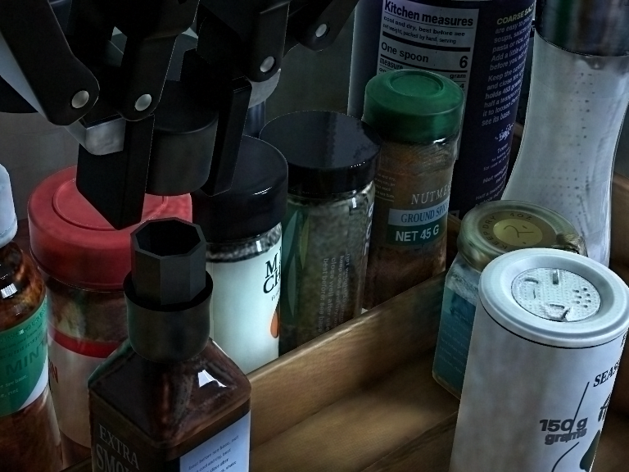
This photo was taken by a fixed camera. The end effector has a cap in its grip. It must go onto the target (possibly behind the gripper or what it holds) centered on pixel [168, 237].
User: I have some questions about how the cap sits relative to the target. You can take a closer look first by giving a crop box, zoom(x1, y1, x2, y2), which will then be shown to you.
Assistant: zoom(30, 60, 290, 320)
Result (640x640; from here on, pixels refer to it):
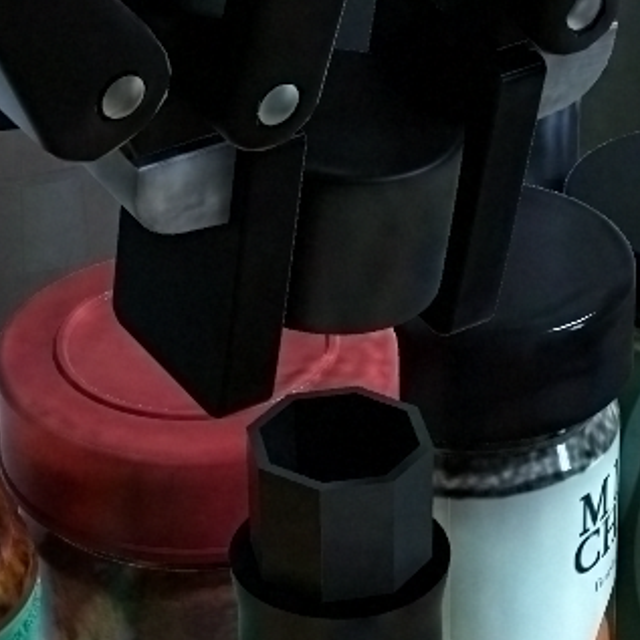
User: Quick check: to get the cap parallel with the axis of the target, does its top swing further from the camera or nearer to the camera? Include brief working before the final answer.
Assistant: Leading end at [324, 265]
20 mm back along its center line: [339, 112]
If it were straight, that would be at [321, 104]
The difference has a component of 6.5 px nearer to the camera
At about 4.4 px/mm, that's 6.5 / 4.4 = 1.5 mm
Its top leans asin(1.5 / 20) = 4° that way, so its leading end points further from the camera
Answer: further
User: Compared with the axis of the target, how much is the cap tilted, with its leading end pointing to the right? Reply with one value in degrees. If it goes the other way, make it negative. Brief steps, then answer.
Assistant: Leading end at [324, 265]
20 mm back along its center line: [339, 112]
If it were straight, that would be at [321, 104]
The difference has a component of 17.7 px to the right
At about 9.47 px/mm, that's 17.7 / 9.47 = 1.9 mm
Its top leans asin(1.9 / 20) = 5° that way, so its leading end points to the left
Answer: -5
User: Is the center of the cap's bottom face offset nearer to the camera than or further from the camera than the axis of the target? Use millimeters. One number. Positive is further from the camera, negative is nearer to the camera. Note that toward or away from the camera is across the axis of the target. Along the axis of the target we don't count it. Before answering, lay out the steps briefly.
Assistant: Leading end at [324, 265], target at [340, 436]
Gap along the axis ≈ 22.1 mm
Pushed straight on, it lands at [327, 430]
Its miss has a component of 5.8 px further from the camera
Scale that way ≈ 4.89 px/mm
Offset = 5.8 / 4.89 = 1.2 mm
Answer: +1.2
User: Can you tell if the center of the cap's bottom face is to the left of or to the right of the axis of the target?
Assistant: left
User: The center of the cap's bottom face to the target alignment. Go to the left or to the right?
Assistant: right
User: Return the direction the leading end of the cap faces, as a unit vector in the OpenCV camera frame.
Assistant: [-0.16, 0.78, 0.60]
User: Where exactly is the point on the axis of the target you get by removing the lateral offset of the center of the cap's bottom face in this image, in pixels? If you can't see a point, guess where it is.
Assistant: [337, 270]
